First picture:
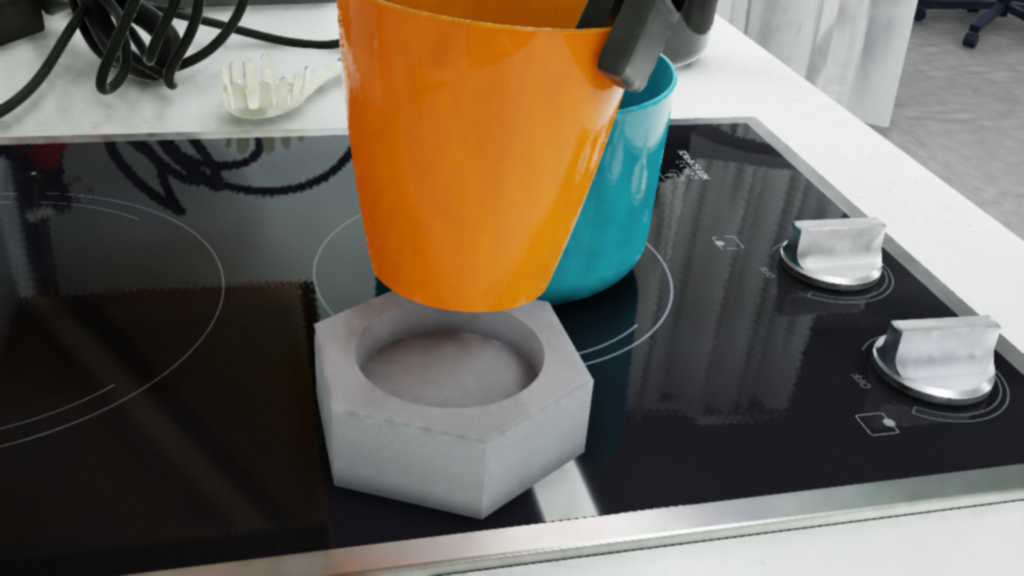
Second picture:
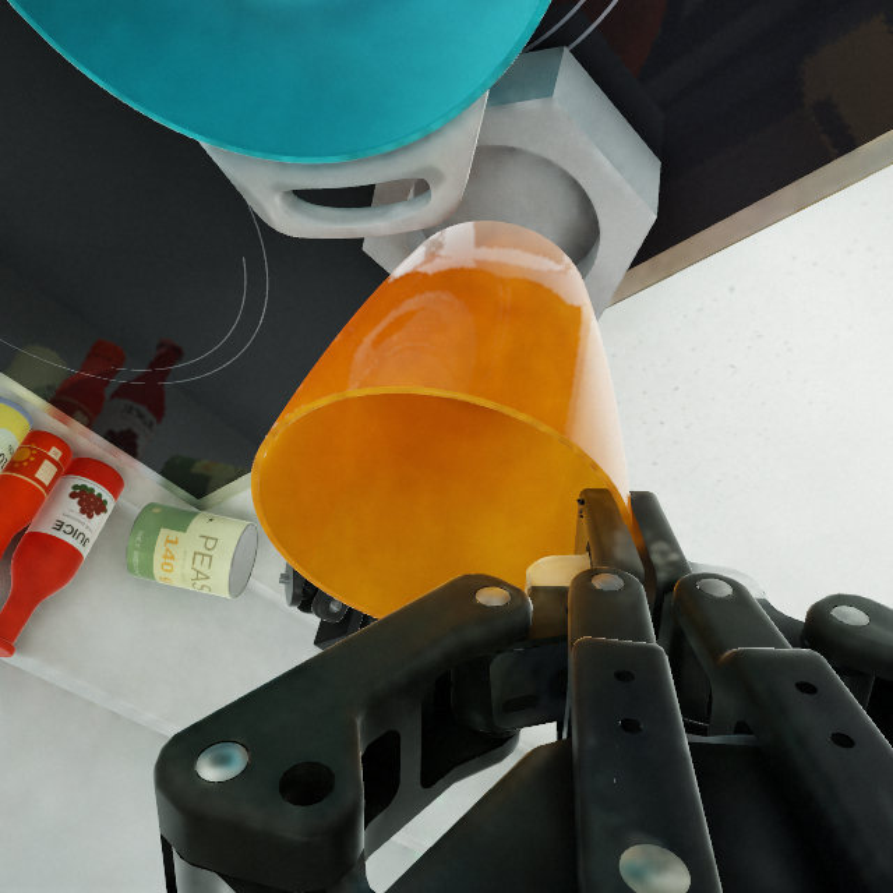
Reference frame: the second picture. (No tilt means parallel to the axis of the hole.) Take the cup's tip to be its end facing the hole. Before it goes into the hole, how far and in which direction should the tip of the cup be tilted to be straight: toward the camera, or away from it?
5° toward the camera

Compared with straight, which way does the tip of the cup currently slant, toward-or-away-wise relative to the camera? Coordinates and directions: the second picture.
Away from the camera

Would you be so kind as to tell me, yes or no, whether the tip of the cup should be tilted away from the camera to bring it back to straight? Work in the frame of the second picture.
No

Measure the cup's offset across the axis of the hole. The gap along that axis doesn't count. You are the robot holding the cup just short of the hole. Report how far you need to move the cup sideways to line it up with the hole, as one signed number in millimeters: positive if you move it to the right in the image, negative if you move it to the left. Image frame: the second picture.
-2.8 mm

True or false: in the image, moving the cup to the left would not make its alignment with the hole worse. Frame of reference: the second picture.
True

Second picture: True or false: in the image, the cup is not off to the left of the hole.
True
